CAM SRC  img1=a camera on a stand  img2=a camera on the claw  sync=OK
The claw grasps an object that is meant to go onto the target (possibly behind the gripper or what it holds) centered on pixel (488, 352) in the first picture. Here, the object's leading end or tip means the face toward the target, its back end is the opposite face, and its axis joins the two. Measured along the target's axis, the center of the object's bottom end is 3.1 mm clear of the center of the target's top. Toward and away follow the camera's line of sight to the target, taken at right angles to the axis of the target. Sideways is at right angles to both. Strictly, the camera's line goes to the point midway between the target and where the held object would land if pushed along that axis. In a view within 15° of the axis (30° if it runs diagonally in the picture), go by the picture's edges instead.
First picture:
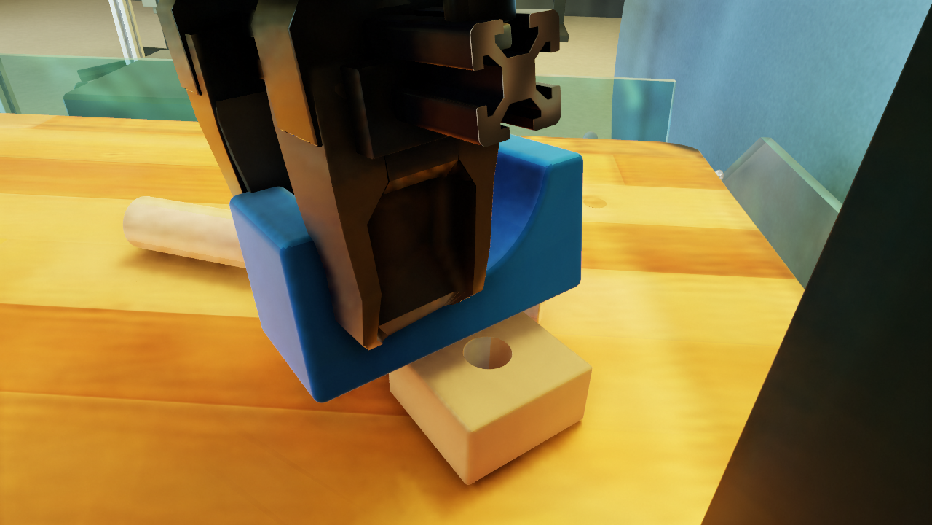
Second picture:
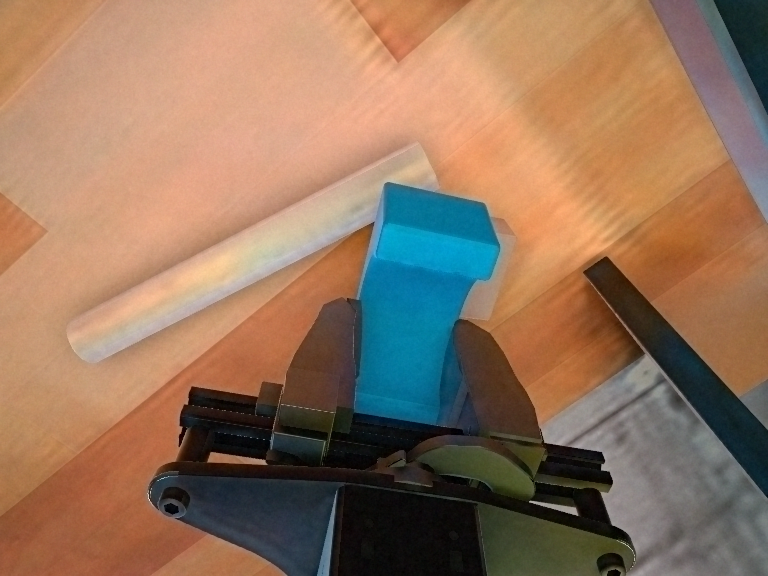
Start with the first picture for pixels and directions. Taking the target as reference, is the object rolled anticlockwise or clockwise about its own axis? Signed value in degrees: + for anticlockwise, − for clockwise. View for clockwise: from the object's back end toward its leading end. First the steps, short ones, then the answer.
Across its leading end, its midline runs from [287, 368] to [538, 263]
Matched to the target, that would run from [288, 369] to [537, 262]
So it's rolled about 1° clockwise
=> -1
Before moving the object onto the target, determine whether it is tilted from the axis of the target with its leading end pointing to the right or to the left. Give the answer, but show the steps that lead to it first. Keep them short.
Leading end at [428, 309]
10 mm back along its center line: [423, 266]
If it were straight, that would be at [427, 268]
The difference has a component of 4.8 px to the left
At about 5.05 px/mm, that's 4.8 / 5.05 = 1.0 mm
Its back end leans asin(1.0 / 10) = 6° that way, so its leading end points to the right
=> Right
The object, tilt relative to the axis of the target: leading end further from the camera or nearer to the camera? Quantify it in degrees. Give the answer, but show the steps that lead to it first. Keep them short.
Leading end at [428, 309]
10 mm back along its center line: [423, 266]
If it were straight, that would be at [427, 268]
The difference has a component of 2.3 px further from the camera
At about 2.75 px/mm, that's 2.3 / 2.75 = 0.8 mm
Its back end leans asin(0.8 / 10) = 5° that way, so its leading end points nearer to the camera
=> 5 deg nearer
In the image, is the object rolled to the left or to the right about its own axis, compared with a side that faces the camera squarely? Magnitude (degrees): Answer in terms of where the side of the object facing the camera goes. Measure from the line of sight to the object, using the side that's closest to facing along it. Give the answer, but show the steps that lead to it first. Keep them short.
Across its leading end, its midline runs from [287, 368] to [538, 263]
Square to the camera, that would run from [280, 327] to [570, 291]
So it's rolled about 28° to the right
=> 28 deg right
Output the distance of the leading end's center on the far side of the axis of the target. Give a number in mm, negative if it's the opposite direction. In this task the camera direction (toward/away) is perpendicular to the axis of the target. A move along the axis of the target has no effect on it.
+9.3
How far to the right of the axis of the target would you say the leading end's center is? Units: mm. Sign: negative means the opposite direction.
-12.2
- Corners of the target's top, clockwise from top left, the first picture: [383, 340], [500, 291], [596, 364], [470, 433]
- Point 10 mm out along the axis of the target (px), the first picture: [490, 311]
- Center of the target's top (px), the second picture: [458, 273]
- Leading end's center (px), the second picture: [409, 285]
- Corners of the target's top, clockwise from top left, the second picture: [423, 220], [518, 235], [490, 321], [400, 310]
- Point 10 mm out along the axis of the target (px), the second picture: [466, 289]
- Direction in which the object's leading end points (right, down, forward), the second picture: [0.01, -0.48, 0.88]
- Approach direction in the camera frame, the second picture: [-0.12, -0.47, 0.87]
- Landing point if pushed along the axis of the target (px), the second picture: [408, 280]
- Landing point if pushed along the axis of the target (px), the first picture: [428, 321]
